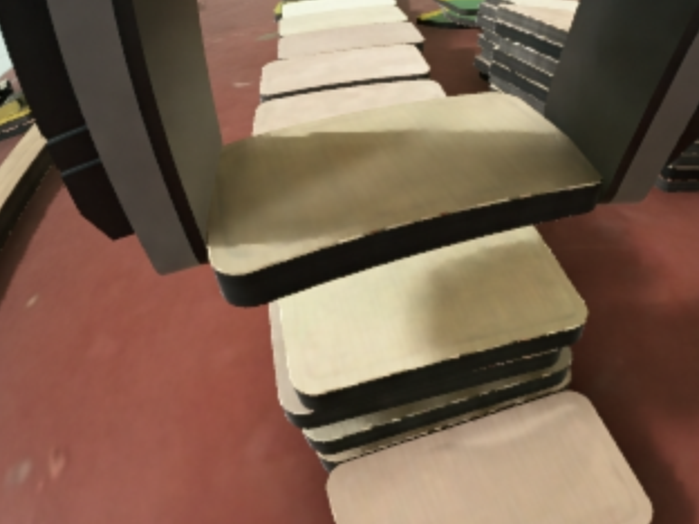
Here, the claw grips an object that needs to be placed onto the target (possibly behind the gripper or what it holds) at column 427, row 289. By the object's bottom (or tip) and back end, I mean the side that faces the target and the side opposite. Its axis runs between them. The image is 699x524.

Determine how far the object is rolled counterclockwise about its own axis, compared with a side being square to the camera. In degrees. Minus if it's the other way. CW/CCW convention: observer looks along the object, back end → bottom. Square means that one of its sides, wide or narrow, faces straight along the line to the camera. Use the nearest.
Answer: 20
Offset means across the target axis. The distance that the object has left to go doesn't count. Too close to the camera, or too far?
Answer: Too close.
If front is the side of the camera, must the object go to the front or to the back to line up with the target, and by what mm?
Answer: To the back, 2.5 mm.
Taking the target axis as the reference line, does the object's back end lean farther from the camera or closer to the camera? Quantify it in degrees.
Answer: 0°
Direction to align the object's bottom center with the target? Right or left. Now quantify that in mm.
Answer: 4.4 mm right
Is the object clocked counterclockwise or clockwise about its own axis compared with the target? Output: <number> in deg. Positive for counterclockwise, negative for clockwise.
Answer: 8
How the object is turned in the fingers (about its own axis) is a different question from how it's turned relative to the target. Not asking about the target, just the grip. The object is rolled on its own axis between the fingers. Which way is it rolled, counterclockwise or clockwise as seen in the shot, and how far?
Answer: Counterclockwise, 10°
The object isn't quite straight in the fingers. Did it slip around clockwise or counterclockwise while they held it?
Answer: It slipped around counterclockwise, 10 degrees.
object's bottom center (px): (395, 185)
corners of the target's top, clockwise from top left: (273, 265), (528, 215), (599, 322), (292, 402)
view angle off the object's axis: 57°
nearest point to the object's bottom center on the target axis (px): (429, 174)
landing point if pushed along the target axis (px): (400, 302)
